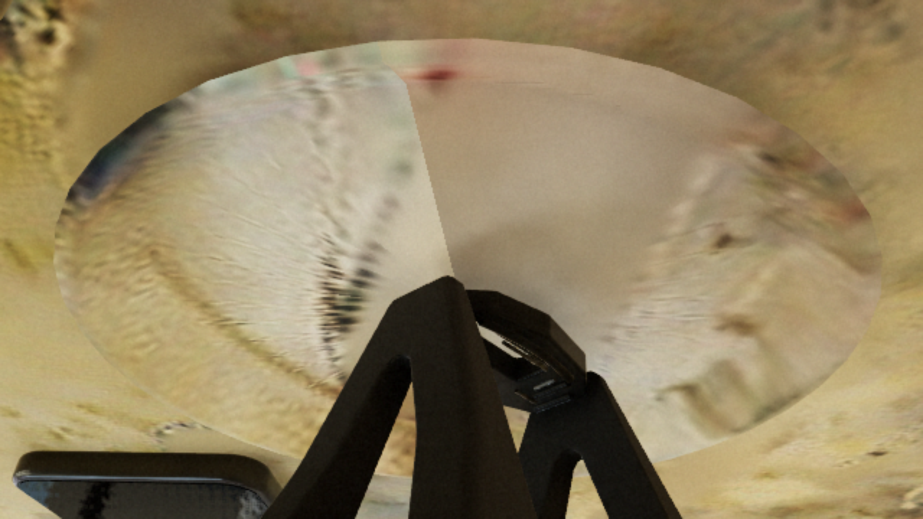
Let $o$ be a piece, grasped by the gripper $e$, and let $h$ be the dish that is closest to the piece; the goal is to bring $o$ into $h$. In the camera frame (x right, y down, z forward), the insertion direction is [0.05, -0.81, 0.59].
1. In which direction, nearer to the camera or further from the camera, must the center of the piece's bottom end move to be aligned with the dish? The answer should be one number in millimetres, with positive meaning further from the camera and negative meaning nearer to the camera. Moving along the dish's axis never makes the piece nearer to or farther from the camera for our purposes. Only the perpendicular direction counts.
4
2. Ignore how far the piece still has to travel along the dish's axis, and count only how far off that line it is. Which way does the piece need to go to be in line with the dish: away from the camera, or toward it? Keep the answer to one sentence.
It needs to go away from the camera.
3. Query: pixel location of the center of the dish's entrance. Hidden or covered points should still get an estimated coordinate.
(466, 342)
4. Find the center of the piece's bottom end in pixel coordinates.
(496, 342)
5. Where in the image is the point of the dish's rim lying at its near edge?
(469, 63)
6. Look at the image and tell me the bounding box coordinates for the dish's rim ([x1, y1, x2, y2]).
[98, 70, 848, 474]
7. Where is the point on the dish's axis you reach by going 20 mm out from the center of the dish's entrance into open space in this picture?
(460, 441)
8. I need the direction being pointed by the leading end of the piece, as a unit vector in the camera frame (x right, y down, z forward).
[0.05, -0.80, 0.59]
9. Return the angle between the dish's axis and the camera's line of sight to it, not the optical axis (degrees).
60 degrees
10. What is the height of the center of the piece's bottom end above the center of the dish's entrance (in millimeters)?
2 mm
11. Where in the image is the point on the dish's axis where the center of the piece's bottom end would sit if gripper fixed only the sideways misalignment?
(465, 350)
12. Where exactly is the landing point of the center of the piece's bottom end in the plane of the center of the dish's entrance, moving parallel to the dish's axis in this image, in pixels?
(496, 334)
